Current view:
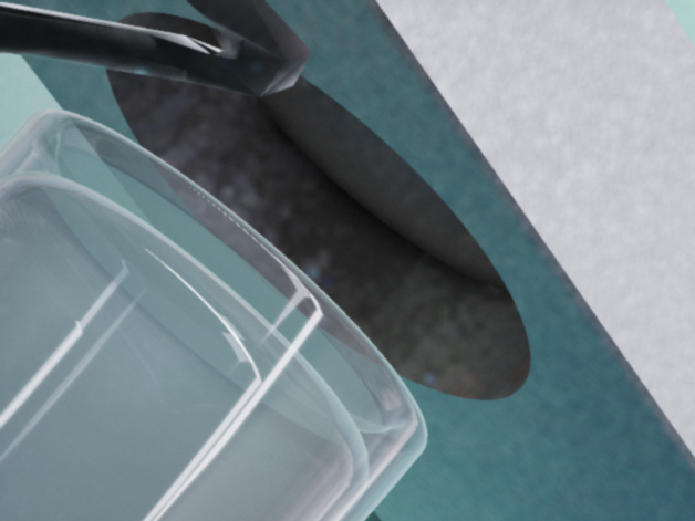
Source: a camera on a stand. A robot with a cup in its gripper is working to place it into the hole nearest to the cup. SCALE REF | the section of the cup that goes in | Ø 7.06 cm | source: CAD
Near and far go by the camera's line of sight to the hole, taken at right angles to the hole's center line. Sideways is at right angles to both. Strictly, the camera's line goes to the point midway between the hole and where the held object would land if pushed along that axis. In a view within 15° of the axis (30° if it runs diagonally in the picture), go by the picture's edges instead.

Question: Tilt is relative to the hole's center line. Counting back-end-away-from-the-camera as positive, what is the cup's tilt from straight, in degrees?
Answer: 7 degrees
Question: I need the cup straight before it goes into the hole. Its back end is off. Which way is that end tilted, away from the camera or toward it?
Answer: Away from the camera.
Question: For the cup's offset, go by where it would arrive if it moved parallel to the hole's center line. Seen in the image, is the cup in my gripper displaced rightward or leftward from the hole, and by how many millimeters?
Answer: Leftward, 2 mm
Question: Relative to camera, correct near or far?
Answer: Near
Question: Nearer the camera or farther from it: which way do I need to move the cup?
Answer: Nearer the camera.
